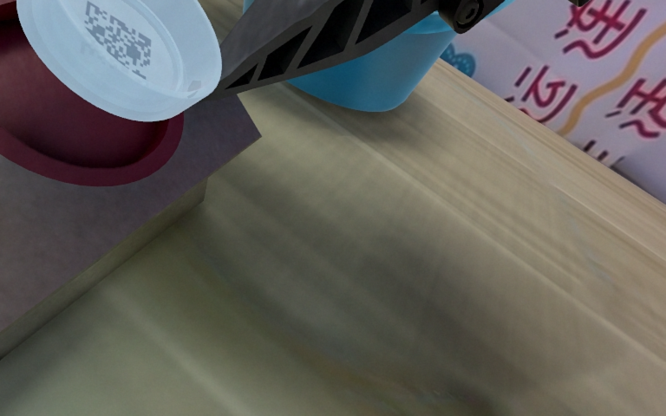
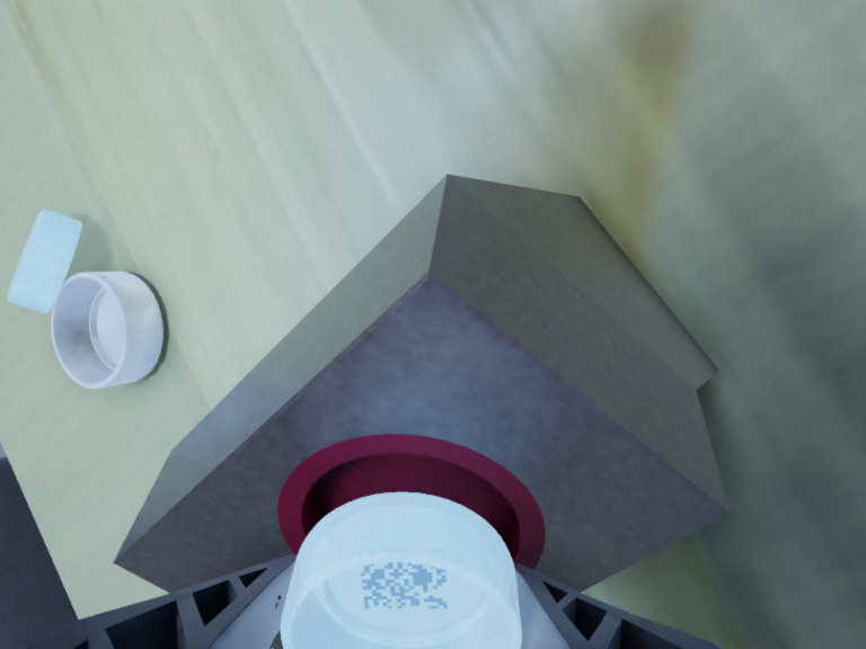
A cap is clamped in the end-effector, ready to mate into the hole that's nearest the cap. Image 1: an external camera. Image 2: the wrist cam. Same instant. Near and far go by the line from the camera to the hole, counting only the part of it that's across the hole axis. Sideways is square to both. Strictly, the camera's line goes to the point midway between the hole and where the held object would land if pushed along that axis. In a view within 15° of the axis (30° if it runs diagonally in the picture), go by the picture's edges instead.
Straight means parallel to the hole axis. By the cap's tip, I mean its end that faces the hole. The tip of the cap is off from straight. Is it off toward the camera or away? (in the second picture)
away
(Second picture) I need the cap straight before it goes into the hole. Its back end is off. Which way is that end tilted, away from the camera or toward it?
Toward the camera.
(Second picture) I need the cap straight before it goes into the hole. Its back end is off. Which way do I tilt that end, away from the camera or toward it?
Away from the camera.
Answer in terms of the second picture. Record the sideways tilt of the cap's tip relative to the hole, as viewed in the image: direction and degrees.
Left, 3°
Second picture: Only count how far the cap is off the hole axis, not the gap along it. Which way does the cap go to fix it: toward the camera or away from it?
Away from the camera, 5 mm.
